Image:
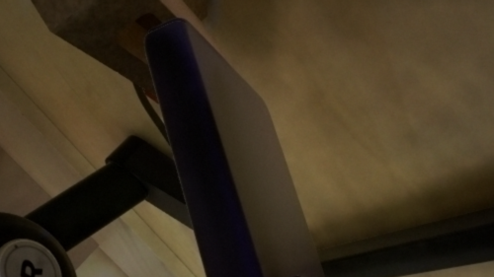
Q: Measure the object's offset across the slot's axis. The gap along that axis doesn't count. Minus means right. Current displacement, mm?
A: -8.9 mm
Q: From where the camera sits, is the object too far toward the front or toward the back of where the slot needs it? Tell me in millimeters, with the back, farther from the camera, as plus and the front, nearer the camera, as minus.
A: -23.5 mm
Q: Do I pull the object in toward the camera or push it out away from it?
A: Push it out away from the camera, 23.5 mm.
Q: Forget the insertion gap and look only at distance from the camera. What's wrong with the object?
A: Too close to the camera.
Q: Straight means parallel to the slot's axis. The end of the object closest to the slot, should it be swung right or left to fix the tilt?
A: It should be swung left.
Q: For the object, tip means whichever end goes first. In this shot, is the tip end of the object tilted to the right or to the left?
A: It's tilted to the right.
